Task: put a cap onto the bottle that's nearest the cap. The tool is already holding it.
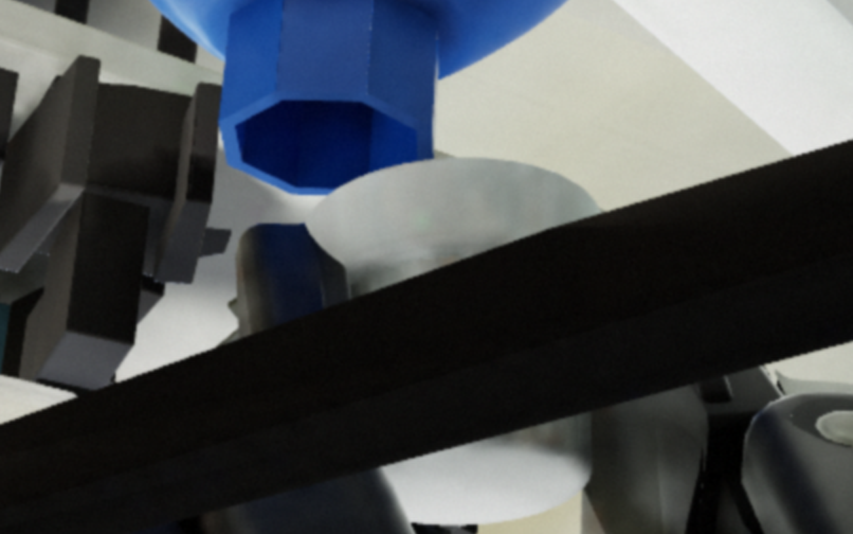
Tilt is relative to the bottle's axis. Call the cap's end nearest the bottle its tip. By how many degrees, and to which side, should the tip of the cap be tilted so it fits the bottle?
6° to the right

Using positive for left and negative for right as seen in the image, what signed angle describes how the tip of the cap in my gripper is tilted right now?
6°

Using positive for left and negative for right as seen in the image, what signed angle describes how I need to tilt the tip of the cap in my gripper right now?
-6°

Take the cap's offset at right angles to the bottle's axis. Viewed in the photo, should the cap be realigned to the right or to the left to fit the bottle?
Left

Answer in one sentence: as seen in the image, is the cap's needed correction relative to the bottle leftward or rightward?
Its needed correction is leftward.

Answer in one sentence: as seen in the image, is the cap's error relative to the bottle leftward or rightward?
Its error is rightward.

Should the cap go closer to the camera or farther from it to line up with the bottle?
Farther

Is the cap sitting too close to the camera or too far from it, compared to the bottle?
Too close
